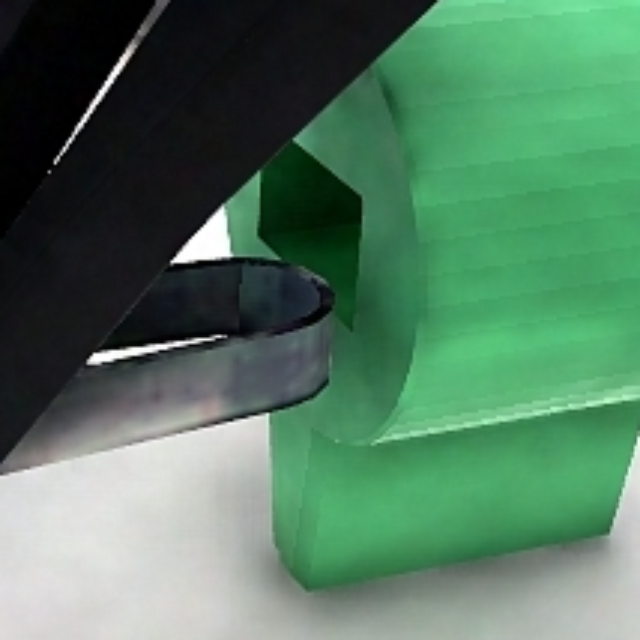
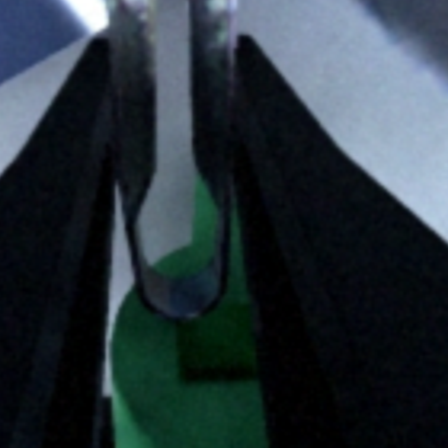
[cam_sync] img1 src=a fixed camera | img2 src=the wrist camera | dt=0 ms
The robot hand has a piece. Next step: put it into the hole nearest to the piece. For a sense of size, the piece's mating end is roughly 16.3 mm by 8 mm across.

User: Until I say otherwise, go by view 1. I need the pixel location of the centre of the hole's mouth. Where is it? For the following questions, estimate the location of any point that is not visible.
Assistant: [305, 218]
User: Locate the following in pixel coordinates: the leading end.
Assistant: [325, 317]
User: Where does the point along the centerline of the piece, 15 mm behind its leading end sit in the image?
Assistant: [175, 341]
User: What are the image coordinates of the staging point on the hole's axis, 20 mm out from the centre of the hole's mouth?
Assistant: [114, 244]
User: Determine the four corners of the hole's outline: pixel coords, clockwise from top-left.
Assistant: [263, 116], [363, 198], [353, 333], [257, 236]
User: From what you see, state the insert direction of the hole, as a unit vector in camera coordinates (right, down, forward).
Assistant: [0.97, -0.11, 0.21]
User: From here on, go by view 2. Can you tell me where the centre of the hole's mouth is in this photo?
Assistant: [242, 339]
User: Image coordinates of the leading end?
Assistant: [181, 303]
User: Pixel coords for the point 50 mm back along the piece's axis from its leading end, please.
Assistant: [176, 53]
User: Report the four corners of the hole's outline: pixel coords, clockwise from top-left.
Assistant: [174, 306], [299, 301], [318, 377], [179, 382]
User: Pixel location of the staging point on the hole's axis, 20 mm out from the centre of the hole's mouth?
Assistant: [245, 247]
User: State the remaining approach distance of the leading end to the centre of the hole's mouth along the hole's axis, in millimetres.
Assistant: 2.4 mm
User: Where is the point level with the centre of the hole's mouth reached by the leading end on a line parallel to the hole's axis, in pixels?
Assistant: [181, 313]
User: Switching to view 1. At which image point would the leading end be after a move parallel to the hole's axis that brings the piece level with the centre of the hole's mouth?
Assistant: [348, 314]
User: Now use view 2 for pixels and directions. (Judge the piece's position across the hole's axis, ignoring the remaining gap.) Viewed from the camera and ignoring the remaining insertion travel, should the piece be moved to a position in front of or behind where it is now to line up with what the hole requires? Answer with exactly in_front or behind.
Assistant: in_front
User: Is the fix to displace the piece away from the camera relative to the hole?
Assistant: No
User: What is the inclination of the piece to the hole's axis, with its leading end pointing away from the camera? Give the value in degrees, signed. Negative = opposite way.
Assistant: 0
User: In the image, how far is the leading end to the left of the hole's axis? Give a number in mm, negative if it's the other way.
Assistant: 10.5
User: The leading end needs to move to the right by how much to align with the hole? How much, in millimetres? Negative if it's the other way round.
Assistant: 10.5
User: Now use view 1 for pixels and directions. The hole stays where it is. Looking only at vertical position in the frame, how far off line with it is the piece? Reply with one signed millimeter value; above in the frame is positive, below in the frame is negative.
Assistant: -9.7 mm
